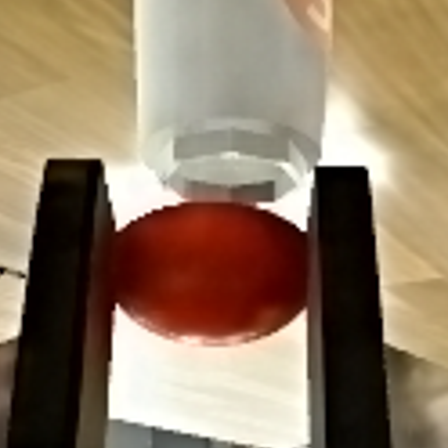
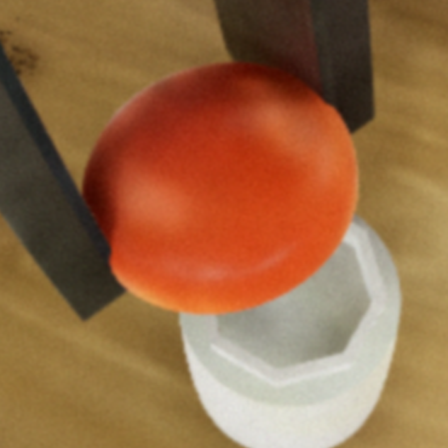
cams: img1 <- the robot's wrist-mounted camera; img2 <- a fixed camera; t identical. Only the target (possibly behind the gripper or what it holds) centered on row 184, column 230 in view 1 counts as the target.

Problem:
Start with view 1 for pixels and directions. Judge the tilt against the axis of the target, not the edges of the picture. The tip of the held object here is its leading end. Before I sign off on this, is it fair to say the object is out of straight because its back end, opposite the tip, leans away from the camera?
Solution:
No
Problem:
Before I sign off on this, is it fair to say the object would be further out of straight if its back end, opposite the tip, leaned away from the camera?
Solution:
No
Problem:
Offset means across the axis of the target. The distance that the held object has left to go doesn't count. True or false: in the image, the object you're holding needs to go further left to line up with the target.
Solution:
False
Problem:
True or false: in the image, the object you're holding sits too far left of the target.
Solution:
True
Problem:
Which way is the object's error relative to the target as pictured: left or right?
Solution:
Left
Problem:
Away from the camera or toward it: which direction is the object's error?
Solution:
Toward the camera.
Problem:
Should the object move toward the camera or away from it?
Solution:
away
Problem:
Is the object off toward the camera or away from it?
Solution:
toward
